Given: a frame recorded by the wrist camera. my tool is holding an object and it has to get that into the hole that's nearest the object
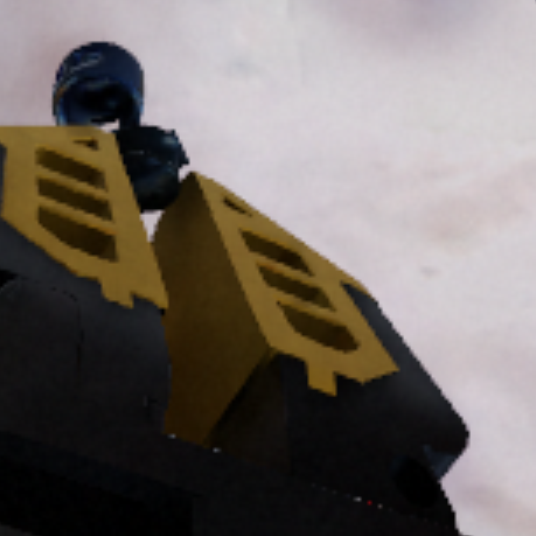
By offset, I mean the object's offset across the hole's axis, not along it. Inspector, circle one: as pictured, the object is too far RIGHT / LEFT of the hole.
Right
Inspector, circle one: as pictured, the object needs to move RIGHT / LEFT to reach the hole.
Left
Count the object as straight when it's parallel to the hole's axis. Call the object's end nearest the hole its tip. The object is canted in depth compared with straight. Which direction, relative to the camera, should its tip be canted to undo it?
Away from the camera
